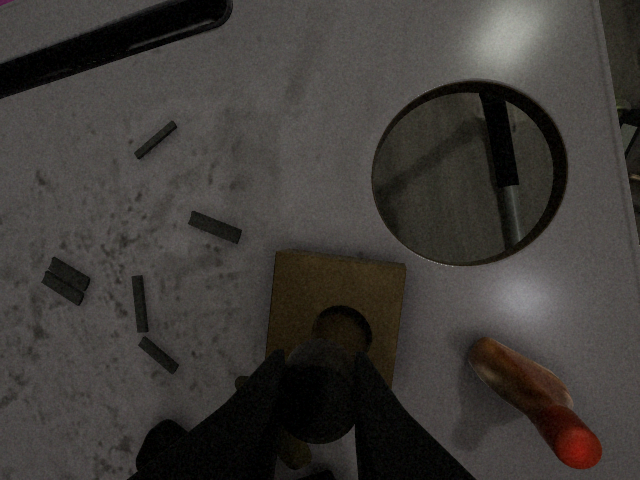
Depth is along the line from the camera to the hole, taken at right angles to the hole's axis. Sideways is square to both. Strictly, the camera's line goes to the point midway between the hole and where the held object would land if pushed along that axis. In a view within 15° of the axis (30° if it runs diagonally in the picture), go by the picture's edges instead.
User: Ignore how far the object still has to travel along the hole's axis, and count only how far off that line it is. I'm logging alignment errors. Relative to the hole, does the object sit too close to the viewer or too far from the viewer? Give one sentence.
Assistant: It sits too far from the viewer.
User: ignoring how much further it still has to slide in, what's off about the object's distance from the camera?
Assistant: it's too far
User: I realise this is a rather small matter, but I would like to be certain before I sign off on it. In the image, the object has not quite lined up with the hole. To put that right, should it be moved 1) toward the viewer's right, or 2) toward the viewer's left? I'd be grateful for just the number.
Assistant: 1
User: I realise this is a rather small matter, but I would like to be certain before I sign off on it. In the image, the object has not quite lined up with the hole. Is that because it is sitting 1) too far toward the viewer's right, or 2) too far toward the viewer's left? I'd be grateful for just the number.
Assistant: 2
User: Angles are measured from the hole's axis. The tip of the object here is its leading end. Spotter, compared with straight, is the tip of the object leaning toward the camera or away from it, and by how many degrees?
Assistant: Away from the camera, 5°
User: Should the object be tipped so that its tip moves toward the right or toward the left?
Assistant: Its tip should move toward the right.
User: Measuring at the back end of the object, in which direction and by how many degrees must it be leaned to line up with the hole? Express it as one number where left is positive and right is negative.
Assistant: +9°
